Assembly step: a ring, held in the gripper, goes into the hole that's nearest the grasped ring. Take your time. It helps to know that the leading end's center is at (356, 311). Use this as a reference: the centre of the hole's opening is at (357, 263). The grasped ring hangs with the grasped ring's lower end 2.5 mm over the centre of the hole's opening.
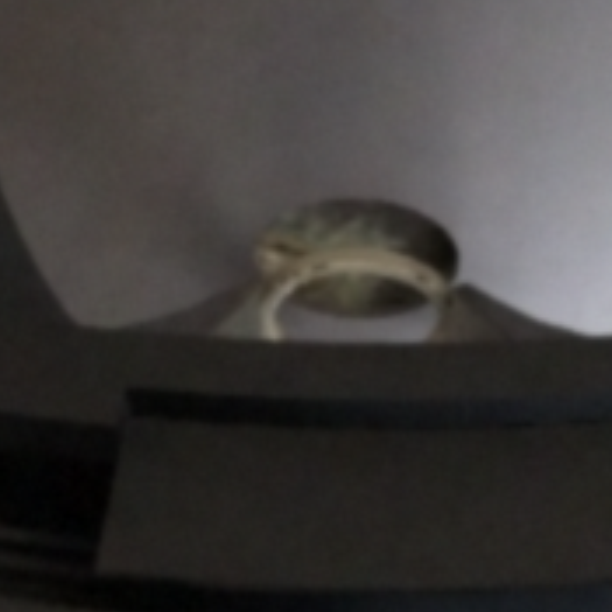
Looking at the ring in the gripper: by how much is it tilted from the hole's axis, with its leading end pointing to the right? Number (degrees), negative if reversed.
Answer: -1
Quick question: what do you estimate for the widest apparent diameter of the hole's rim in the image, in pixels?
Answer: 205
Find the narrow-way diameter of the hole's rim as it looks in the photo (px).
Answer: 120
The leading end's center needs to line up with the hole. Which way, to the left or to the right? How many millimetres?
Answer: 0.3 mm left
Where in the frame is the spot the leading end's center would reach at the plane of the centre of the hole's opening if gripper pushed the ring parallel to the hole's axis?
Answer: (357, 298)
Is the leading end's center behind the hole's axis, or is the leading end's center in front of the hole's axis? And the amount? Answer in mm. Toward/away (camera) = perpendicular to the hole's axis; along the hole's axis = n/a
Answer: 9.3 mm behind
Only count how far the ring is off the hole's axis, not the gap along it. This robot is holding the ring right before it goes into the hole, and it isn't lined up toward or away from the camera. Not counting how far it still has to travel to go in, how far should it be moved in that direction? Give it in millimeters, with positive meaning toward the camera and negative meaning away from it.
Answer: +9.3 mm
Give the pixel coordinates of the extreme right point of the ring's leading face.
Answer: (455, 312)
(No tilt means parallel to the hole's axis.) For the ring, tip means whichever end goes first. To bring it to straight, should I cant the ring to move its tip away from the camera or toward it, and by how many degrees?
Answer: Tip toward the camera, 5°
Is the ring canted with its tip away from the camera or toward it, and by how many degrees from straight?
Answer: Tip away from the camera, 5°
